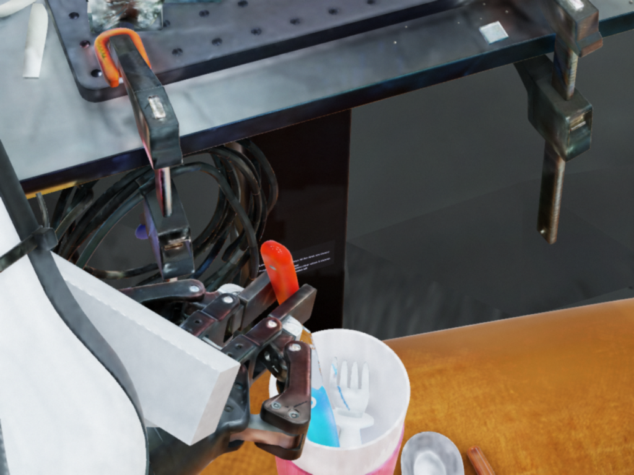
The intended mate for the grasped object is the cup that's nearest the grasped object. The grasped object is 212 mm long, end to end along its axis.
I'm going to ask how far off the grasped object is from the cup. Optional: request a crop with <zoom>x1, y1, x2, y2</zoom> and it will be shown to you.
<zoom>140, 155, 460, 475</zoom>
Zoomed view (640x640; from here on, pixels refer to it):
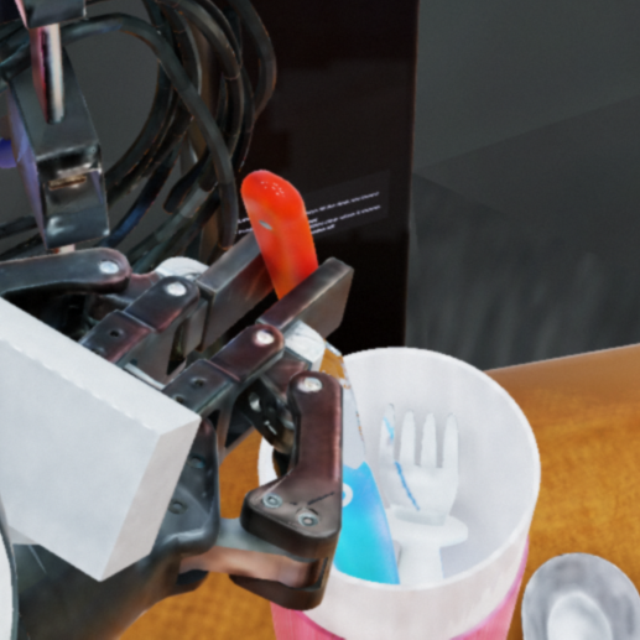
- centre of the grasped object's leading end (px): (349, 466)
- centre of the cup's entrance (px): (399, 466)
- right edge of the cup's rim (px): (533, 469)
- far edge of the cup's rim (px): (401, 353)
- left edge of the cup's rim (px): (265, 463)
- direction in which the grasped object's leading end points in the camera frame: [0.10, 0.42, 0.90]
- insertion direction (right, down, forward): [-0.01, 0.59, 0.81]
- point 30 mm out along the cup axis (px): (401, 415)
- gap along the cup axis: 0.77 cm
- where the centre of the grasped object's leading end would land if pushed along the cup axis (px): (349, 479)
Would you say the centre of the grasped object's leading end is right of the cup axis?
no
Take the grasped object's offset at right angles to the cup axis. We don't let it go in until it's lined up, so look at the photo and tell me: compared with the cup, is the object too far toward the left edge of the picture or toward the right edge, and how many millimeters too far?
Toward the left edge, 15.6 mm
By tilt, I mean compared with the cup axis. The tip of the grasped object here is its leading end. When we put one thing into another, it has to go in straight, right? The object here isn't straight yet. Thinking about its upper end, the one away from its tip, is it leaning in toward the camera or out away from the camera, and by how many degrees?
In toward the camera, 11.2 degrees.
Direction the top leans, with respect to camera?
Toward the camera.
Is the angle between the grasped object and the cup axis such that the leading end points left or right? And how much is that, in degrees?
right, 5.9°
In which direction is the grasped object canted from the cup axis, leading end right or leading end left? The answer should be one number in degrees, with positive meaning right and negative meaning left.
+5.9
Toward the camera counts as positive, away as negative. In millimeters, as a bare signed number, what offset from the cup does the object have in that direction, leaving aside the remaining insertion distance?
5.1
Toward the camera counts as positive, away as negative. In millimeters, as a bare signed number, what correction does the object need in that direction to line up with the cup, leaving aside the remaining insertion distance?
-5.1
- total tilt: 12.7°
